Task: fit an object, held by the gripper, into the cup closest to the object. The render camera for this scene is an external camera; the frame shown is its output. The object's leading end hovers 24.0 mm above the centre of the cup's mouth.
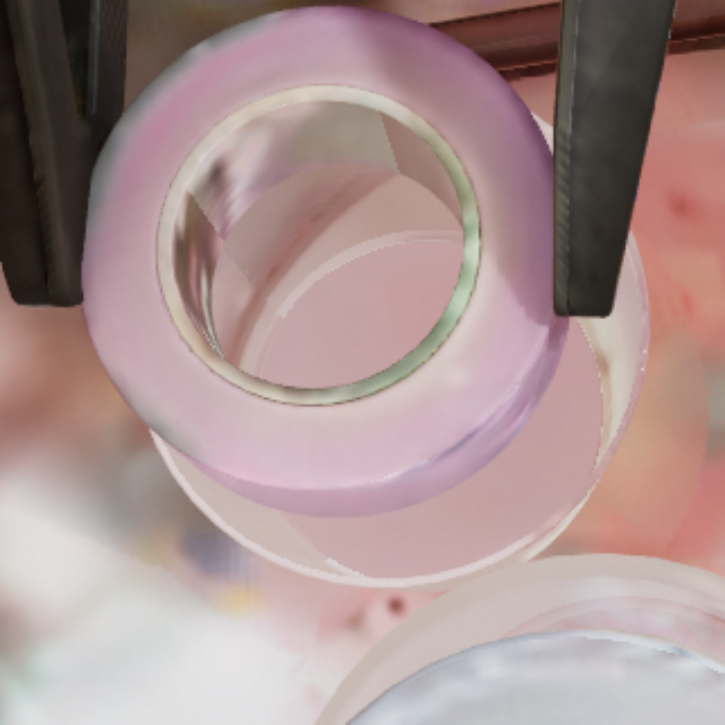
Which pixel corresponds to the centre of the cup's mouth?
[385, 327]

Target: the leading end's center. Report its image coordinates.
[343, 294]

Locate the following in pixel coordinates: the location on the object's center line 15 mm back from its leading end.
[319, 249]

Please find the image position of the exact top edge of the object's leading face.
[344, 74]

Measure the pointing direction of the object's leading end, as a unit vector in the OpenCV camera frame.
[0.15, 0.12, 0.98]

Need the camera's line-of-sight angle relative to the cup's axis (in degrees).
13.1°

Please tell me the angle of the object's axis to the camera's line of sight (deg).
16.6°

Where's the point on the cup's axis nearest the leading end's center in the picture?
[359, 275]

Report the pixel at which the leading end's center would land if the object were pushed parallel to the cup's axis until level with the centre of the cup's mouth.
[371, 344]

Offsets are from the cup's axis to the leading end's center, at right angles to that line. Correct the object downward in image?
No

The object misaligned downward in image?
Yes

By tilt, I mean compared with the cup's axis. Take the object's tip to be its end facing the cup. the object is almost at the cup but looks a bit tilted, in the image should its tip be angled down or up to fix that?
its tip should be angled up.

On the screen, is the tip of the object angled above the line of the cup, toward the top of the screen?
No

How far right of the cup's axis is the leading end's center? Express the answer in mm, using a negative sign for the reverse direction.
-1.6

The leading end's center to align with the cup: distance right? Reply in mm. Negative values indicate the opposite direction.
+1.6

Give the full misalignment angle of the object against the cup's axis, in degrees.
2.1°
